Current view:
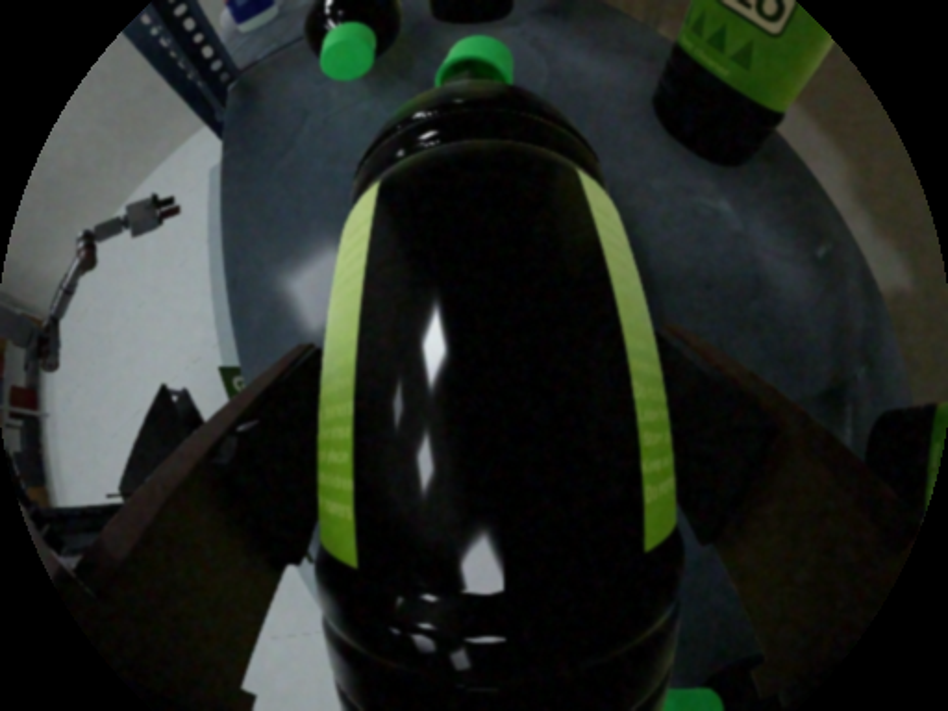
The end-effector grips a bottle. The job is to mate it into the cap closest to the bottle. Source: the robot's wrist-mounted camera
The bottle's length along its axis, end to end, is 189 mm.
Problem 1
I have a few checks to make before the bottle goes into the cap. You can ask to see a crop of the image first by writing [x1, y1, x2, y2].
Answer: [290, 0, 590, 300]
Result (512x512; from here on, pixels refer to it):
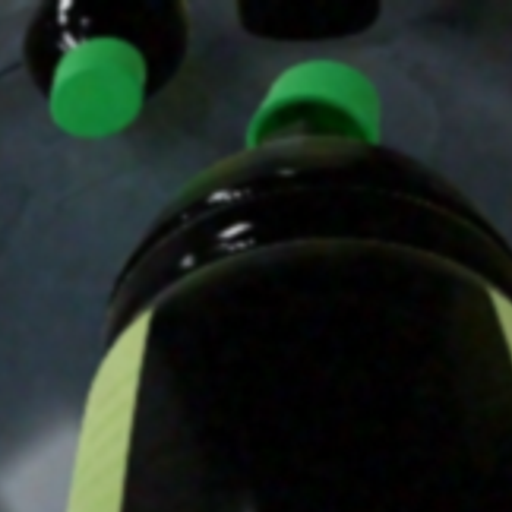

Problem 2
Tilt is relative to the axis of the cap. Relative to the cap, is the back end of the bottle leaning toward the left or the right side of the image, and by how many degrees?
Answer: Toward the right side, 9 degrees

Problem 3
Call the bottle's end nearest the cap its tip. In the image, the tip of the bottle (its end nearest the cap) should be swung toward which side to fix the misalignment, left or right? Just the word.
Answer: right

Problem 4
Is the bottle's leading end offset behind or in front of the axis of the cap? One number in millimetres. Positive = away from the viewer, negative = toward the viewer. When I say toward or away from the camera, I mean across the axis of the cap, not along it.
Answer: 1.5

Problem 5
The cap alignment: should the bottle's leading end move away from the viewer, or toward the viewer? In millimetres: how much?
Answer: Toward, 1.5 mm

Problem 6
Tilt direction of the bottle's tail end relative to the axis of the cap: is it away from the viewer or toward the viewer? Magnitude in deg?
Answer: Toward, 7 degrees

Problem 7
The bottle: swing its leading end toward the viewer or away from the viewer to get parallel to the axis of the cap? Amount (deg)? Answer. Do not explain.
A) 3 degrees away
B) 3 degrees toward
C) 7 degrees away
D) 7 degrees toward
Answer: D

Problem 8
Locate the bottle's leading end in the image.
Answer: [307, 164]

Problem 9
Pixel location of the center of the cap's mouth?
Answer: [311, 146]

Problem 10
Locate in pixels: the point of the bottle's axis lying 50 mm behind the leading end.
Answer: [318, 298]

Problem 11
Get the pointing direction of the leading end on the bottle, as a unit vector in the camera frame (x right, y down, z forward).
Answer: [-0.04, -0.95, 0.30]

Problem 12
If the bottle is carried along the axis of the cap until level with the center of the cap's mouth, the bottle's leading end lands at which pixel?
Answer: [311, 152]

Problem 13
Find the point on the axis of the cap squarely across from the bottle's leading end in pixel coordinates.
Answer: [307, 159]

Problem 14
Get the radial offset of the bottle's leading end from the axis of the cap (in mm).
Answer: 1.6 mm
